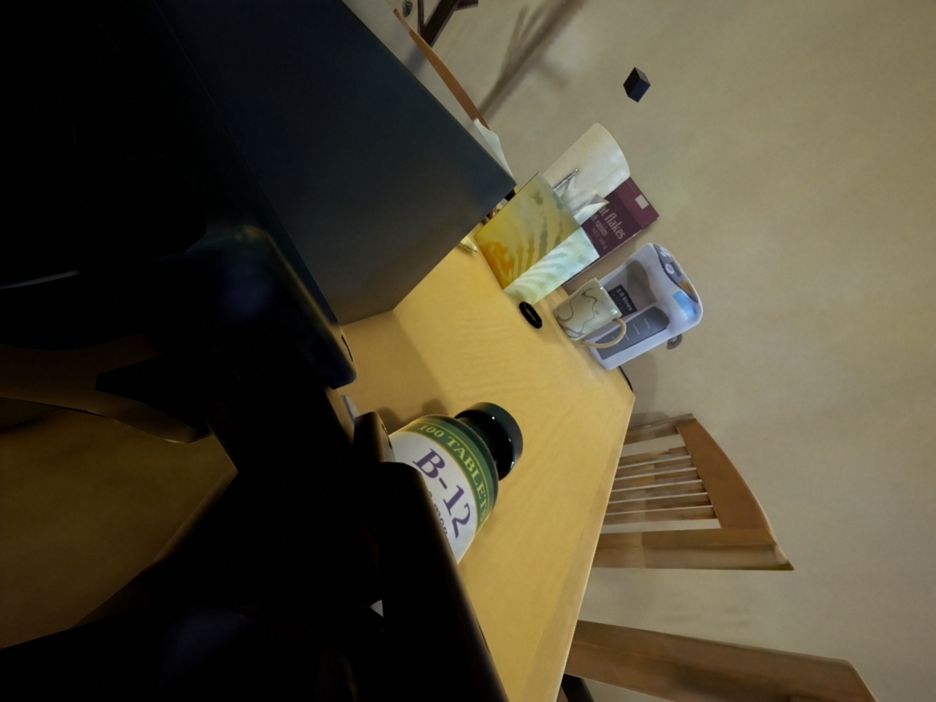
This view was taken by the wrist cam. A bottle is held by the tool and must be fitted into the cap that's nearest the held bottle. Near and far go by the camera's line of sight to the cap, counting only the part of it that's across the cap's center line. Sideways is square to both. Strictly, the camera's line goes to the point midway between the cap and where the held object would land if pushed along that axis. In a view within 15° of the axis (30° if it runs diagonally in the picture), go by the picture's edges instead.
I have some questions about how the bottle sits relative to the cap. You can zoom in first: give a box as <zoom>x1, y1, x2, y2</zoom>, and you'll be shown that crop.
<zoom>420, 370, 530, 480</zoom>
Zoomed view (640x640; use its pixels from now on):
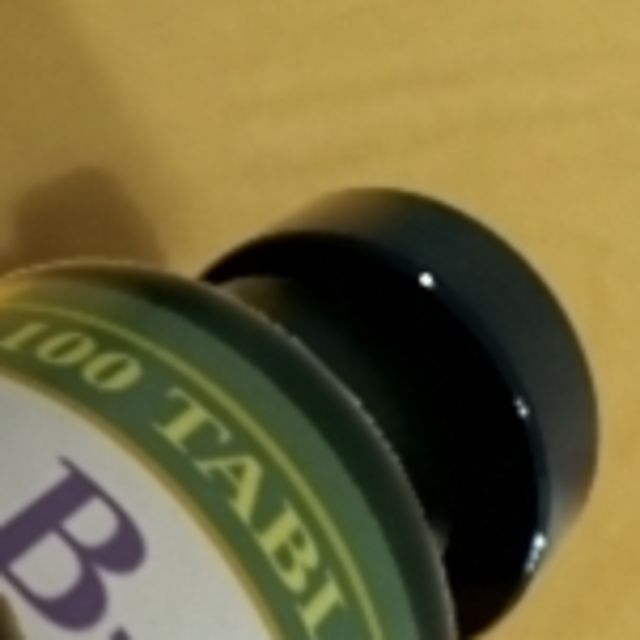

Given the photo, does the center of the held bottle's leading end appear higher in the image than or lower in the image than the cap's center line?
Higher

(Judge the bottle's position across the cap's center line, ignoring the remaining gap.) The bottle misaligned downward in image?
No

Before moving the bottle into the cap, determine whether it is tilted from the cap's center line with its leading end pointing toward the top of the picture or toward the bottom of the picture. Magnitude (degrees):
0.6 deg up

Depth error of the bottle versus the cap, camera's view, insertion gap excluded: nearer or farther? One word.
farther

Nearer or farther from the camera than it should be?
farther

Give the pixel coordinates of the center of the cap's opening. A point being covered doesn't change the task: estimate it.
(333, 451)

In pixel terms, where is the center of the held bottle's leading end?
(297, 444)

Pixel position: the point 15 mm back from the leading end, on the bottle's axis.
(209, 526)

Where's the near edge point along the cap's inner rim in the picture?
(443, 351)

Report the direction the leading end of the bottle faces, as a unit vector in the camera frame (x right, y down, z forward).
[0.48, -0.13, 0.87]

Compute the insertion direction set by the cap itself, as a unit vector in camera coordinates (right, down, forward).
[0.49, -0.13, 0.86]

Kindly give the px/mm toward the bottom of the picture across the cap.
11.8

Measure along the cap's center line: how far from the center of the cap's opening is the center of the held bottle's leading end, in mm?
1.1 mm

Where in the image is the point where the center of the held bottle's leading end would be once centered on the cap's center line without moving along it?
(327, 457)

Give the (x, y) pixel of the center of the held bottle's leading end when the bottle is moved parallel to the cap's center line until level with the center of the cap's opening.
(303, 439)
